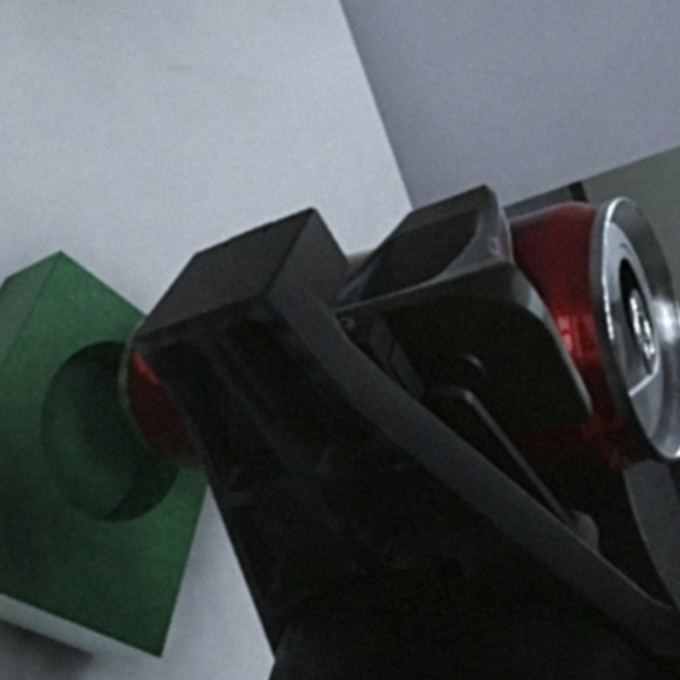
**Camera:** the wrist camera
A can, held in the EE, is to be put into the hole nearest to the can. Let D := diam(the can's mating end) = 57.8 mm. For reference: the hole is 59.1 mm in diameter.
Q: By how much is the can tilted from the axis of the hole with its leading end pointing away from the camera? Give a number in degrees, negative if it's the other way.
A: 4
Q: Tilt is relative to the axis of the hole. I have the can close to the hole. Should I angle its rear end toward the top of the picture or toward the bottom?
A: Top
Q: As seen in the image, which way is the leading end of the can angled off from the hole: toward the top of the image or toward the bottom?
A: top
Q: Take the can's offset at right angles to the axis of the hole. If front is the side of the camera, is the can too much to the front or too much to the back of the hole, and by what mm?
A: Too much to the back, 15 mm.
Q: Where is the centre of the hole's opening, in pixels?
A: (119, 427)
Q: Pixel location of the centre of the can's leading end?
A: (182, 382)
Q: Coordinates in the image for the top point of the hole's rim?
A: (101, 341)
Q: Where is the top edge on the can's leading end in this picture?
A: (170, 304)
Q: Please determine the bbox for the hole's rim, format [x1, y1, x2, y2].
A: [40, 341, 185, 521]
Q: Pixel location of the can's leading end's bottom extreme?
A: (195, 461)
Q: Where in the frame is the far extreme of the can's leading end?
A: (237, 370)
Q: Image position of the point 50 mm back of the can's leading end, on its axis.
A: (294, 369)
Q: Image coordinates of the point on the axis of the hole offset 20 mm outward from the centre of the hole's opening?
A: (159, 418)
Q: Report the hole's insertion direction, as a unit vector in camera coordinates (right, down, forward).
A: [-0.77, 0.28, 0.58]
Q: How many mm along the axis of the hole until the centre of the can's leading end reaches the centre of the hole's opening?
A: 18 mm
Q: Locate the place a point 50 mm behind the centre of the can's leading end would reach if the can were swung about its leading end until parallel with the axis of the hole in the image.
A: (297, 351)
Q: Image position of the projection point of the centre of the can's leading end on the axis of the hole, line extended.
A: (156, 419)
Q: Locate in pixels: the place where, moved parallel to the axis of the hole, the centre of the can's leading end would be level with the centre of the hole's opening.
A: (147, 392)
